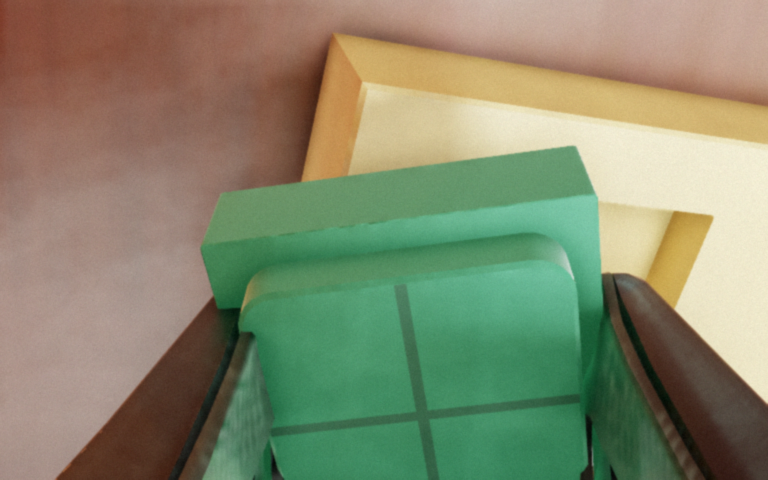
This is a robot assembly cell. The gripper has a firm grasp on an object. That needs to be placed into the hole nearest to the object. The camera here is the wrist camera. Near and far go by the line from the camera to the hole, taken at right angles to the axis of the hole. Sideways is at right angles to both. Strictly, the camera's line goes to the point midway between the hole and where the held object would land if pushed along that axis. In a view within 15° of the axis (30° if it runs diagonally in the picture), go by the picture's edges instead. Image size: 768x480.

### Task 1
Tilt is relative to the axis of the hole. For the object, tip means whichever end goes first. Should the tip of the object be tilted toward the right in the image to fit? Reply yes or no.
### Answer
no
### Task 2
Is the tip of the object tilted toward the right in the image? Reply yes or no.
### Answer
yes
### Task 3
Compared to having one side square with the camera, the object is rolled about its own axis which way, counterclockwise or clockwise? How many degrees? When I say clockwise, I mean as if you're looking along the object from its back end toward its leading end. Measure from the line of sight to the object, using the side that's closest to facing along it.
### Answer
Counterclockwise, 6 degrees
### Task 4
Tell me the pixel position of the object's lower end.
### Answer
x=419, y=317
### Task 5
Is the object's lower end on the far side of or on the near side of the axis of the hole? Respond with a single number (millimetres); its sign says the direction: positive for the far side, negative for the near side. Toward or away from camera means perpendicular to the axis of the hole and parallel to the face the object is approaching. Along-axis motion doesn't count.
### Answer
-30.8
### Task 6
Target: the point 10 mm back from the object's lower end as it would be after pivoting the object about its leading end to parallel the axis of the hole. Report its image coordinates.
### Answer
x=449, y=382
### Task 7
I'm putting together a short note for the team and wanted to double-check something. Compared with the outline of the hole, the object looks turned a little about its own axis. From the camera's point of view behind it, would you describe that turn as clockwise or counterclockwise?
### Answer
Counterclockwise
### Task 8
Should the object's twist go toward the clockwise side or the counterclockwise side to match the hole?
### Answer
clockwise
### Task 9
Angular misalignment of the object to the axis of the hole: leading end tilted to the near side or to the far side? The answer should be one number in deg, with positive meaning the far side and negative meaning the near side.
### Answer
7
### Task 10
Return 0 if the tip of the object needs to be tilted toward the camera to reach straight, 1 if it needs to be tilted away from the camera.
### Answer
0
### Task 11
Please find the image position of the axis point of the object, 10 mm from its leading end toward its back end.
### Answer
x=421, y=383
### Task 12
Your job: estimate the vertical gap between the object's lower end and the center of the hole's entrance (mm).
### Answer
25.6 mm
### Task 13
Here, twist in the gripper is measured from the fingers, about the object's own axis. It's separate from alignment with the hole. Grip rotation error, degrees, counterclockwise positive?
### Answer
+8°
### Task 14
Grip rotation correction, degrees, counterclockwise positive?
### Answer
-8°
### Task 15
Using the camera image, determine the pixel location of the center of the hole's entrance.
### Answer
x=549, y=321
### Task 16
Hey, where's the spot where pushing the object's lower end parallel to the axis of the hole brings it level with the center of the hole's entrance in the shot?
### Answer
x=364, y=198
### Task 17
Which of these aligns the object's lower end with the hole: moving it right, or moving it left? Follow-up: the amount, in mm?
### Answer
Right, 12.2 mm
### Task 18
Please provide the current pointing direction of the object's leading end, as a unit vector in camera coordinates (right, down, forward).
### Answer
[0.02, -0.49, 0.87]
